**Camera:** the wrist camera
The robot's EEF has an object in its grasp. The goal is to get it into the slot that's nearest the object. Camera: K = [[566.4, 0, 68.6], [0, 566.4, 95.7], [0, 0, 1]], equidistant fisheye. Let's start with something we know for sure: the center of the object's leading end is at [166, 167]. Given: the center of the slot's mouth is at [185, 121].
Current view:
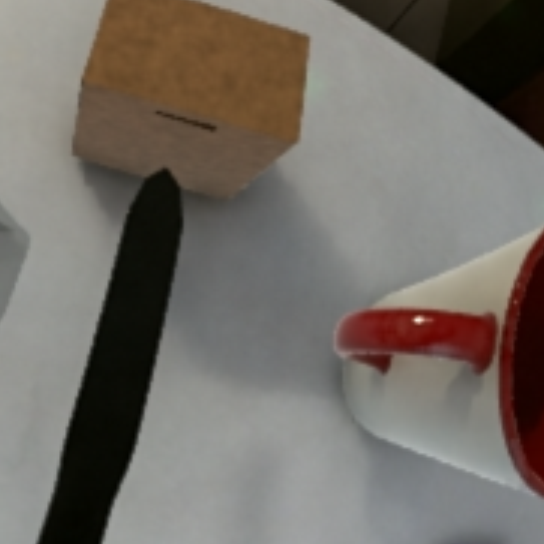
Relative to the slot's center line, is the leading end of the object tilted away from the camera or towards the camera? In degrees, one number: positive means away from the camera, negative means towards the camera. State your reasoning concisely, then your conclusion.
If it were straight, the object would be seen about 71° from end-on
It's seen about 63° from end-on
Its rear end leans 71 - 63 = 8° towards the camera, so its leading end points away from the camera
So: +8
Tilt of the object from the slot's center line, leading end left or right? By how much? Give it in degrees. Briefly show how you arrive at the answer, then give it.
Leading end at [166, 167]
50 mm back along its center line: [125, 341]
If it were straight, that would be at [119, 342]
The difference has a component of 5.5 px right
At about 3.93 px/mm, that's 5.5 / 3.93 = 1.4 mm
Its rear end leans asin(1.4 / 50) = 2° that way, so its leading end points left
So: 2 degrees left
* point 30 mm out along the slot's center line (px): [163, 214]
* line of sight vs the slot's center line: 66 degrees
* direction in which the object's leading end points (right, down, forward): [0.27, -0.81, 0.53]
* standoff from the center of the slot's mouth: 18.3 mm
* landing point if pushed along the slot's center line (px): [180, 110]
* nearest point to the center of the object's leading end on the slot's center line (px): [172, 176]
